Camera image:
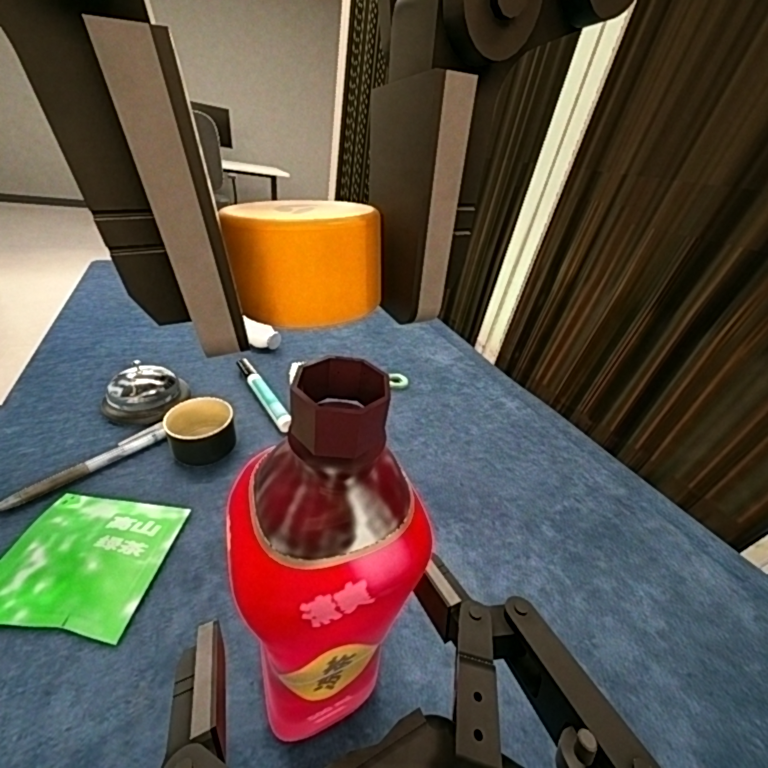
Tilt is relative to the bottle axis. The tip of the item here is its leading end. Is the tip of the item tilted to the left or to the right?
The tip is tilted to the right.

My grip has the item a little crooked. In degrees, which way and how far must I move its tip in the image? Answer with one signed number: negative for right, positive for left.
7°

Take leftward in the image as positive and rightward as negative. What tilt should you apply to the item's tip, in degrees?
7°

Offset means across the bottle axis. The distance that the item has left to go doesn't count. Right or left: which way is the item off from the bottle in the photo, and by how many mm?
Left, 8.0 mm

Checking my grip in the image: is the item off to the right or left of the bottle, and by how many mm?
Left, 8.0 mm

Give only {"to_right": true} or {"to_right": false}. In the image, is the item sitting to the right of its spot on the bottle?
{"to_right": false}

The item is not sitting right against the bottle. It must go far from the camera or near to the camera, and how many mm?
Near to the camera, by 5.3 mm.

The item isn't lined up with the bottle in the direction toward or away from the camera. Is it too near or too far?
Too far
